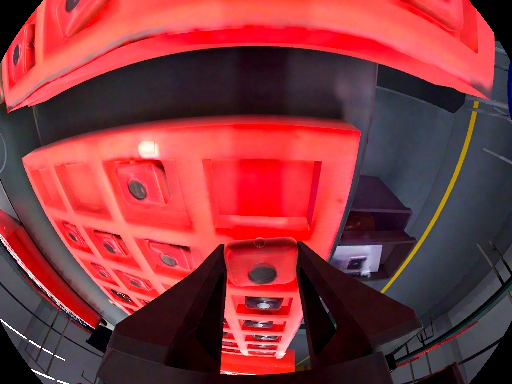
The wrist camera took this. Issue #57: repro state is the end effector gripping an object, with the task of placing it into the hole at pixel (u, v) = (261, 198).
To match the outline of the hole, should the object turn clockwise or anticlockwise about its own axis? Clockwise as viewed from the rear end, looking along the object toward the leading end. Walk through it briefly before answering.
Across its leading end, its midline runs from (227, 260) to (295, 255)
Matched to the hole, that would run from (226, 259) to (295, 257)
So it's rolled about 4° anticlockwise
So: Clockwise
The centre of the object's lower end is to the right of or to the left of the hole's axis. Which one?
Right
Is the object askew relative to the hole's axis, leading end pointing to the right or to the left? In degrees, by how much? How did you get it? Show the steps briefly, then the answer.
Leading end at (261, 258)
10 mm back along its center line: (262, 271)
If it were straight, that would be at (260, 272)
The difference has a component of 1.6 px to the right
At about 1.79 px/mm, that's 1.6 / 1.79 = 0.9 mm
Its rear end leans asin(0.9 / 10) = 5° that way, so its leading end points to the left
So: Left, 5°
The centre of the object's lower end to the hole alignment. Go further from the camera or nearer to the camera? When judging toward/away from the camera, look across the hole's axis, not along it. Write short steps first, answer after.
Leading end at (261, 258), hole at (261, 198)
Gap along the axis ≈ 16.5 mm
Pushed straight in, it lands at (262, 239)
Its miss has a component of 40.1 px further from the camera
Scale that way ≈ 1.25 px/mm
Offset = 40.1 / 1.25 = 32.1 mm
So: Nearer
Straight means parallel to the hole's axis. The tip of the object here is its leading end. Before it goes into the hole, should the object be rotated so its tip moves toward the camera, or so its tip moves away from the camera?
It should be rotated so its tip moves toward the camera.
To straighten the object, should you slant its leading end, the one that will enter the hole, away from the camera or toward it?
toward
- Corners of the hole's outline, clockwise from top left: (201, 158), (322, 160), (309, 231), (213, 227)
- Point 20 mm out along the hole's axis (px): (258, 222)
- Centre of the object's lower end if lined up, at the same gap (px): (259, 217)
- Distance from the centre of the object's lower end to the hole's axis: 32.2 mm
